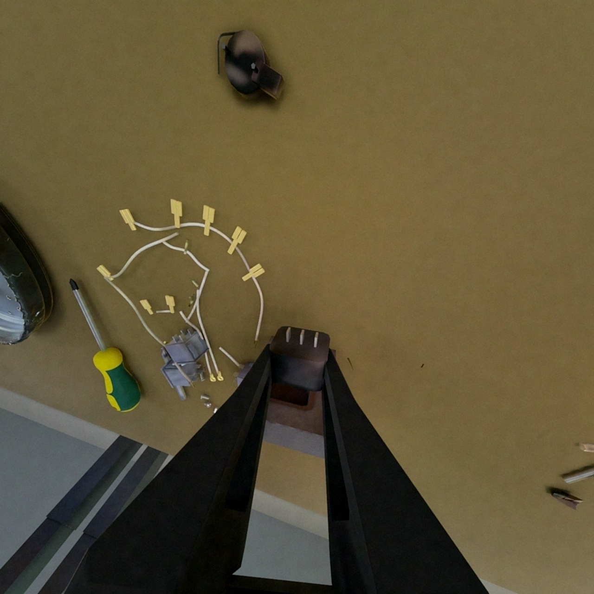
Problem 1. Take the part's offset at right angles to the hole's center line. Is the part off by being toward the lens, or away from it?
Toward the lens, 15 mm.
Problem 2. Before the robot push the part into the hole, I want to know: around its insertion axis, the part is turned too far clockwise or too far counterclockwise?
Too far clockwise
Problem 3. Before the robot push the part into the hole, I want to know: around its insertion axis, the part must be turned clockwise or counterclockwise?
Counterclockwise
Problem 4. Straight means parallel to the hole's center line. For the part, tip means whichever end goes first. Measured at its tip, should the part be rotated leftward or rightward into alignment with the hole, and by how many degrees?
Leftward, 5.5°
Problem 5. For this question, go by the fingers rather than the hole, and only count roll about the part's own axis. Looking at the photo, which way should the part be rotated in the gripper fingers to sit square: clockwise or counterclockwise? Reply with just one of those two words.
counterclockwise
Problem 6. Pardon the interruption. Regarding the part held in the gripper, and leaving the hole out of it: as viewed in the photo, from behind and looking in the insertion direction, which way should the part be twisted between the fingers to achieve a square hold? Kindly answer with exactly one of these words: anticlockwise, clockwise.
anticlockwise
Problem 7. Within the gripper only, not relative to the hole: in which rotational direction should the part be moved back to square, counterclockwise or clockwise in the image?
Counterclockwise
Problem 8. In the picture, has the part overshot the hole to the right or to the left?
It has overshot to the right.
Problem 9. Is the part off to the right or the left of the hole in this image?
The right
